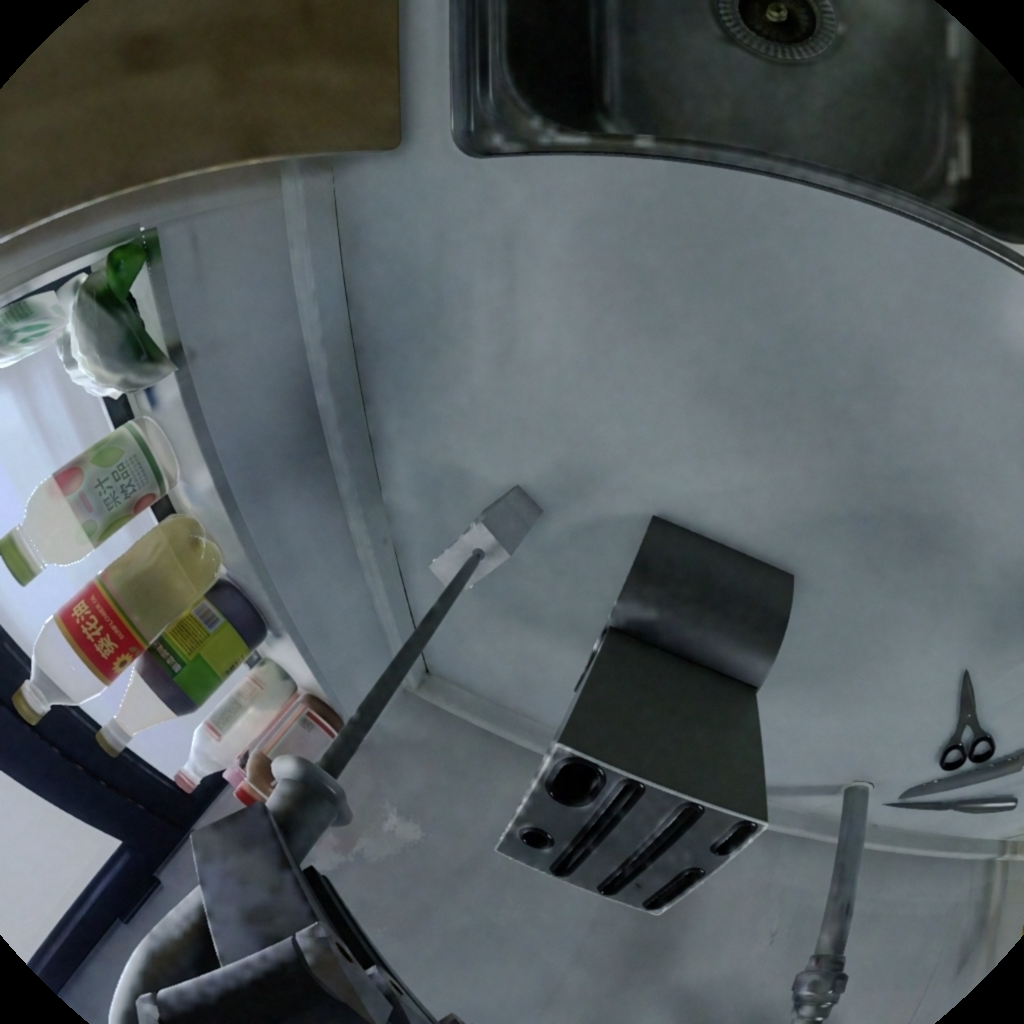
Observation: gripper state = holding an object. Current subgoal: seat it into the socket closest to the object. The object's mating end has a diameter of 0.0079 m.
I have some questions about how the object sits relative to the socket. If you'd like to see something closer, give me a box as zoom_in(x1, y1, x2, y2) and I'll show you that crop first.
zoom_in(420, 520, 520, 620)
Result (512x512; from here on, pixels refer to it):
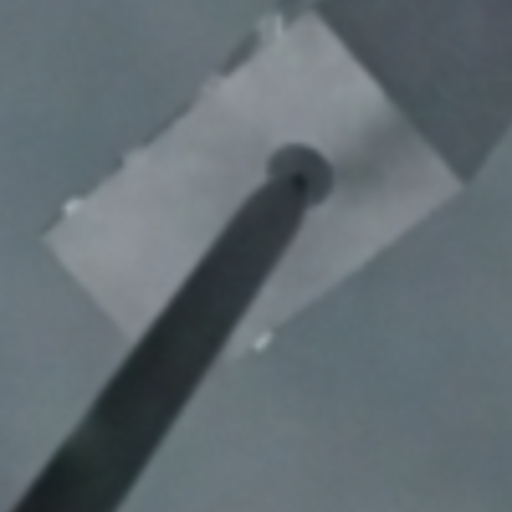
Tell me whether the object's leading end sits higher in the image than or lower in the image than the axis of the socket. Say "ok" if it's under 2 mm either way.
ok
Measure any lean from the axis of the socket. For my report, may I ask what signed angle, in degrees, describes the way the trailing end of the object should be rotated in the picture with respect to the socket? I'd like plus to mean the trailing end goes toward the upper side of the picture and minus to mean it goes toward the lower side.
+2°
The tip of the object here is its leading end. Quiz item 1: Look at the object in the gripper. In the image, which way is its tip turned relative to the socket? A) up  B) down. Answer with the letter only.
A
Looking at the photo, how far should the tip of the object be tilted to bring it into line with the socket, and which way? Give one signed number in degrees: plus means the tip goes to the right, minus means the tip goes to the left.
3°
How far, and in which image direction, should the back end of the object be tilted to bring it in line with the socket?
3° to the left
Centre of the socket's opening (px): [299, 176]
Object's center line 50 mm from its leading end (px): [162, 371]
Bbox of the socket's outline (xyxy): [266, 142, 333, 208]
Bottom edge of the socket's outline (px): [300, 209]
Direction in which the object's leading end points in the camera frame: [0.21, -0.32, 0.92]
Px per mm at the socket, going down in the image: 7.5
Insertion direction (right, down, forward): [0.26, -0.28, 0.92]
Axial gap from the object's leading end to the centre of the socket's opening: 1 mm
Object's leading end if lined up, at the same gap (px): [296, 180]
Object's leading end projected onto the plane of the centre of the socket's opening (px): [300, 175]
